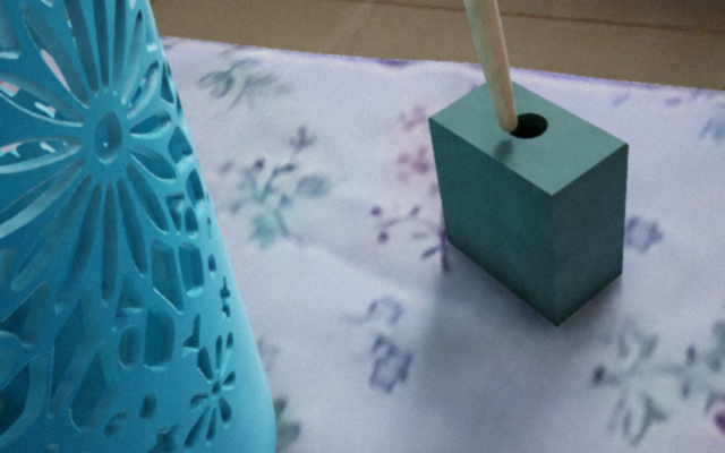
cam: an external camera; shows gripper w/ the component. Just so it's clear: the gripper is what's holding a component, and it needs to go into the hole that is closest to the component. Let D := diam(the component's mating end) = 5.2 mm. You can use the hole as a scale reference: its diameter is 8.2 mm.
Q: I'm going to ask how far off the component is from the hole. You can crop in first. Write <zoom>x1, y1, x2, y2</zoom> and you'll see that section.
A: <zoom>400, 0, 630, 230</zoom>
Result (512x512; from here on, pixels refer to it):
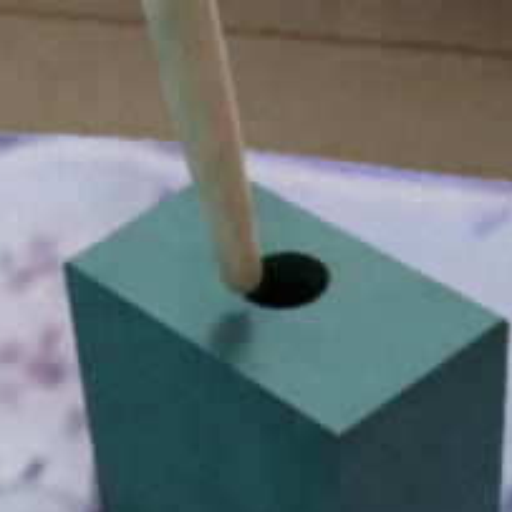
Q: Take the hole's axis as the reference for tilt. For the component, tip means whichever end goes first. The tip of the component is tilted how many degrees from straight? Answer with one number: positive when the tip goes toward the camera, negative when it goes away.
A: +3°
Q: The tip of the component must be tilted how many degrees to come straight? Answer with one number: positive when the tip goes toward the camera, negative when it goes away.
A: -3°
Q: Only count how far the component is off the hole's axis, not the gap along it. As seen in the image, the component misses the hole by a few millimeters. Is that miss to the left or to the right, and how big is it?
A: To the left, 3.6 mm
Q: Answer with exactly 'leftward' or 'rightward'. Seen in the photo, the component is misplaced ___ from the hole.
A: leftward
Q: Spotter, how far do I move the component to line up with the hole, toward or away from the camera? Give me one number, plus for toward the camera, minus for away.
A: -2.7 mm
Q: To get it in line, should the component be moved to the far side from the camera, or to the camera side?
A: To the far side from the camera, 2.7 mm.
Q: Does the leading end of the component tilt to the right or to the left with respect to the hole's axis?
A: right
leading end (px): (243,284)
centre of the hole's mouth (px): (284,280)
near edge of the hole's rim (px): (286,309)
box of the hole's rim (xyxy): [239, 252, 329, 309]
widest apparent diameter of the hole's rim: 91 px
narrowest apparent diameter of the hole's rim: 56 px
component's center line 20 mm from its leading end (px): (200,96)
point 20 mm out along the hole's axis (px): (273,95)
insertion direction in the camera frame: [0.18, 0.70, 0.69]
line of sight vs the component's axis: 54 degrees
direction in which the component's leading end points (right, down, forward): [0.29, 0.72, 0.63]
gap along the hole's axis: 2.1 mm
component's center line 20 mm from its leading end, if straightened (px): (229,97)
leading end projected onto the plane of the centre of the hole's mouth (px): (245,302)
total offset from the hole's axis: 4.5 mm
